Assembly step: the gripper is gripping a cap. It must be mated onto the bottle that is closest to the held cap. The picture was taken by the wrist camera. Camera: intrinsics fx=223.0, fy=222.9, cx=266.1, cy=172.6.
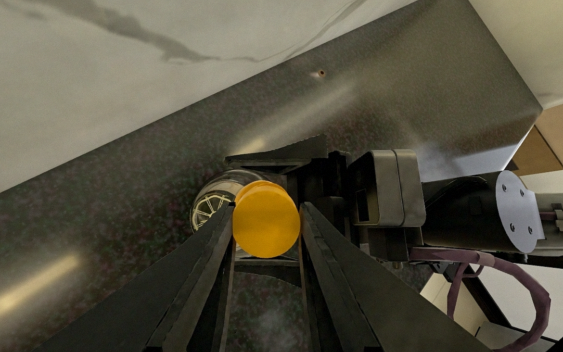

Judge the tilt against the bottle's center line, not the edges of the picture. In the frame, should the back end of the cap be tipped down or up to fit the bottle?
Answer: up
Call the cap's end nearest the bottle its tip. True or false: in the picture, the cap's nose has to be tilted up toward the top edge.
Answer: False
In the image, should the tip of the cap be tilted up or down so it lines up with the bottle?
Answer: down
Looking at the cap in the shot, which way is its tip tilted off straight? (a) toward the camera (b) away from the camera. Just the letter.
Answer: b
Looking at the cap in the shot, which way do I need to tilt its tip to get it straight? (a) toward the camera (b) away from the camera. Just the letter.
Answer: a
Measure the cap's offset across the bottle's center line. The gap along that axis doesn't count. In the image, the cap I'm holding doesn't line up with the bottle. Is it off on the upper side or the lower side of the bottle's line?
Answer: lower
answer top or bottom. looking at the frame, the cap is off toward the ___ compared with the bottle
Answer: bottom
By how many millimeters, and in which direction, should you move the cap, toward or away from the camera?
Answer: 7 mm away from the camera
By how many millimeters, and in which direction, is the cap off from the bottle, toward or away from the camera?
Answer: 7 mm toward the camera
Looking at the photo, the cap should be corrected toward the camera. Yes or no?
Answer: No
